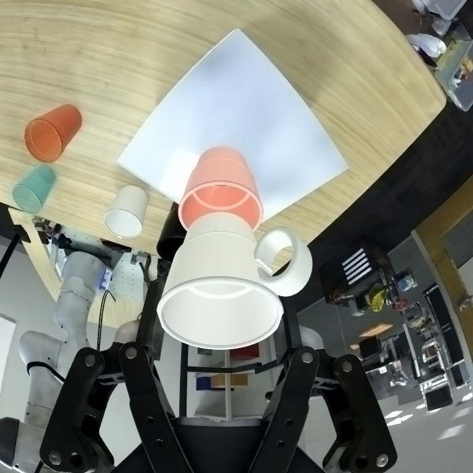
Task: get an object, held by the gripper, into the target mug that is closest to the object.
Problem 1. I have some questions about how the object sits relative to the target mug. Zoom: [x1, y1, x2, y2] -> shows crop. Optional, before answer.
[120, 170, 350, 400]
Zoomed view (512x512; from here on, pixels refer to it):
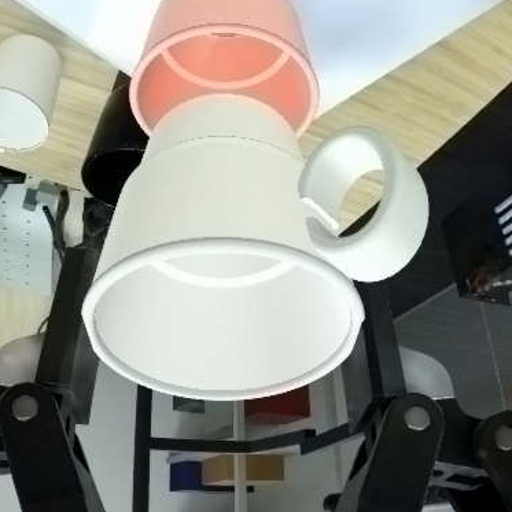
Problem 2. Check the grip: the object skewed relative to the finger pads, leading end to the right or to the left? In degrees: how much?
Left, 1.1°
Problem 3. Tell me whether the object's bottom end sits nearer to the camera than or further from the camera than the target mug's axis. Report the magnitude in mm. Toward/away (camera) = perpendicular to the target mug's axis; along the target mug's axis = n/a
Further, 5 mm
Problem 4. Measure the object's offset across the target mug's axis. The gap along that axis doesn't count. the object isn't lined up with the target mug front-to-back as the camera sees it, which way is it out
back, away from the camera
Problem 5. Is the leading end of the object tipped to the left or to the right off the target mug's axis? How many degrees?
Left, 0.3°
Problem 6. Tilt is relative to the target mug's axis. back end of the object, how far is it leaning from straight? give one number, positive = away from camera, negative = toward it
-12.4°
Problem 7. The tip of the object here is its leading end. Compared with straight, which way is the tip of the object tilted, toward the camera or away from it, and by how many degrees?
Away from the camera, 12.4°
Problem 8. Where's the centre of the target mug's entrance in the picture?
(224, 104)
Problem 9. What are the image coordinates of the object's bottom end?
(223, 155)
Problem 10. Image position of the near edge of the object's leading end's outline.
(224, 90)
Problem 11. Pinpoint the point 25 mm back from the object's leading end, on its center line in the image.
(222, 211)
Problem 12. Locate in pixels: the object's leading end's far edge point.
(222, 210)
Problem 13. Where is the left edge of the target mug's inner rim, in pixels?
(137, 103)
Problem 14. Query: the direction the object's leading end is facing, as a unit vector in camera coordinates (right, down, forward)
[-0.05, -0.60, 0.80]
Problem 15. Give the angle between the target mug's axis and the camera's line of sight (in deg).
44.3°
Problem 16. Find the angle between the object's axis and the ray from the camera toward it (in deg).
37.5°
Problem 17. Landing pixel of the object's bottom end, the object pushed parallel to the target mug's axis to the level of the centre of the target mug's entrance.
(223, 114)
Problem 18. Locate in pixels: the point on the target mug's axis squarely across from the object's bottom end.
(223, 145)
